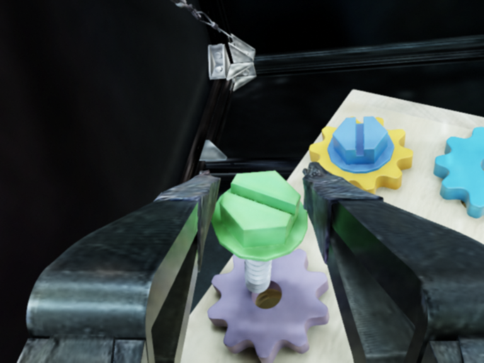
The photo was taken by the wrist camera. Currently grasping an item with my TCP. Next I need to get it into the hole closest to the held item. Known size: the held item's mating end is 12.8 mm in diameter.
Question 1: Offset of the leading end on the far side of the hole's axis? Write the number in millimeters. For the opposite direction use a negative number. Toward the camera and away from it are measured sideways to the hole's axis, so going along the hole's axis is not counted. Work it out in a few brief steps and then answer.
Leading end at (257, 282), hole at (266, 294)
Gap along the axis ≈ 3.7 mm
Pushed straight in, it lands at (259, 286)
Its miss has a component of 10.3 px farther from the camera
Scale that way ≈ 2.06 px/mm
Offset = 10.3 / 2.06 = 5.0 mm
So: 5.0
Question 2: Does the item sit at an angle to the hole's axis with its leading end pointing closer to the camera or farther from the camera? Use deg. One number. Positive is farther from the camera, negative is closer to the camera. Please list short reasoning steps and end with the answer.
Leading end at (257, 282)
50 mm back along its center line: (259, 216)
If it were straight, that would be at (229, 216)
The difference has a component of 9.6 px closer to the camera
At about 2.25 px/mm, that's 9.6 / 2.25 = 4.3 mm
Its top leans asin(4.3 / 50) = 5° that way, so its leading end points farther from the camera
So: 5
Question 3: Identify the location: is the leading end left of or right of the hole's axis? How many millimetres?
1.7 mm left
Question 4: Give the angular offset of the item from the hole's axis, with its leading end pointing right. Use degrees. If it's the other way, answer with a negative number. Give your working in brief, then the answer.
Leading end at (257, 282)
50 mm back along its center line: (259, 216)
If it were straight, that would be at (229, 216)
The difference has a component of 27.4 px right
At about 2.85 px/mm, that's 27.4 / 2.85 = 9.6 mm
Its top leans asin(9.6 / 50) = 11° that way, so its leading end points left
So: -11
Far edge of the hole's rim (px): (261, 281)
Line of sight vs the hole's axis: 28°
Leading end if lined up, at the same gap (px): (265, 290)
